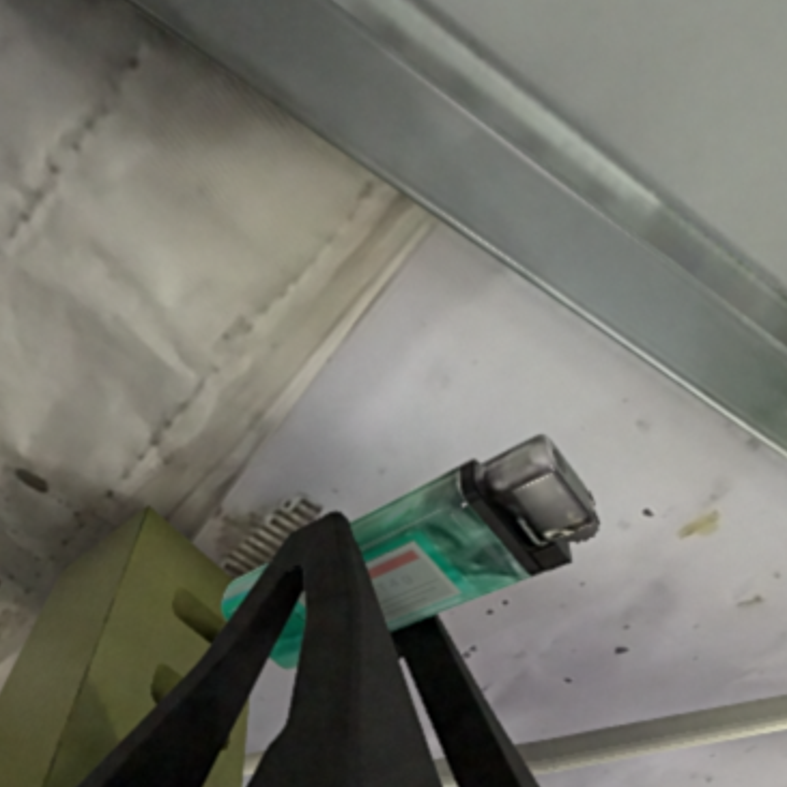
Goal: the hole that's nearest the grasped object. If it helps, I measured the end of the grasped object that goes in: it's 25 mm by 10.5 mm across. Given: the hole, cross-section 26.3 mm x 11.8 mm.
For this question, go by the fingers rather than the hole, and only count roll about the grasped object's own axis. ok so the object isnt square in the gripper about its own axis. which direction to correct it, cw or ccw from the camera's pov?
ccw
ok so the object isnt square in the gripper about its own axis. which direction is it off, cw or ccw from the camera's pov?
cw
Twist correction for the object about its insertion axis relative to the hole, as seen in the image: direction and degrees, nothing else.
counterclockwise 3°
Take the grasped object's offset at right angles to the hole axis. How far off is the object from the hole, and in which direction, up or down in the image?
7.3 mm up
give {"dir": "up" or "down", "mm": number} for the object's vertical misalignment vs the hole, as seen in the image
{"dir": "up", "mm": 7.3}
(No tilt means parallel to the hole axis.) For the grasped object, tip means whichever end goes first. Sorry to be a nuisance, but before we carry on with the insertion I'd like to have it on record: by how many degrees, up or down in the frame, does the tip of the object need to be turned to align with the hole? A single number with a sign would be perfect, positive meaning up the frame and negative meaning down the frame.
-7°
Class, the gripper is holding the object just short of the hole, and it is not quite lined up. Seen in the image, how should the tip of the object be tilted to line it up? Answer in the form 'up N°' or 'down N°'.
down 7°
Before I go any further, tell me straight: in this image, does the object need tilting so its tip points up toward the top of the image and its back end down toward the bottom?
No
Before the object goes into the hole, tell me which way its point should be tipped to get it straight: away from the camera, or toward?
Toward
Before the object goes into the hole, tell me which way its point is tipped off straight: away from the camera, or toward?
Away
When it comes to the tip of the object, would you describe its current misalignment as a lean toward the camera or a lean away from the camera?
Away
